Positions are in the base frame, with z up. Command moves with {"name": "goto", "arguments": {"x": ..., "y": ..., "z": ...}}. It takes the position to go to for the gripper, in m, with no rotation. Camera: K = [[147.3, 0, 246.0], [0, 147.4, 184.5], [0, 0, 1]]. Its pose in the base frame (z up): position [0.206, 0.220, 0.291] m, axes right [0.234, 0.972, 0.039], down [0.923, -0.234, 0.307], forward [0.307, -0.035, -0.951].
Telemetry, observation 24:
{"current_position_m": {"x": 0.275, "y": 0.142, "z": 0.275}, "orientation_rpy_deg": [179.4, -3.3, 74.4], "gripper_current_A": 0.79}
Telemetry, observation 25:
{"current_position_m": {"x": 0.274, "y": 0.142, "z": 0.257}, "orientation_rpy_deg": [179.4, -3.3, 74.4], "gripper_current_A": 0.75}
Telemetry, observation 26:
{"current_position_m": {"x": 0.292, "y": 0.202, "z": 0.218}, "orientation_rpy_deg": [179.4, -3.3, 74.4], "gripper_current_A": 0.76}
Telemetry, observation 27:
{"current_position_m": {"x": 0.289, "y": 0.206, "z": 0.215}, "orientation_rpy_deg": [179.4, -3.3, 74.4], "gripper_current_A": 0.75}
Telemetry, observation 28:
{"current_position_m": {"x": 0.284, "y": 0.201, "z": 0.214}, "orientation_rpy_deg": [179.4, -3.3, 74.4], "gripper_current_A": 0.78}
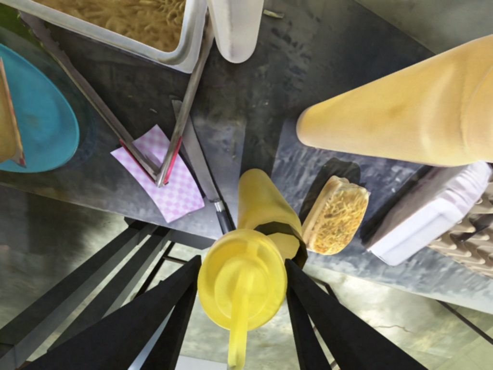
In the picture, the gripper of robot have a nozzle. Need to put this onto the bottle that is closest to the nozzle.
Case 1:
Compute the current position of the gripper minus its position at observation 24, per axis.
{"x": 0.009, "y": 0.059, "z": -0.061}
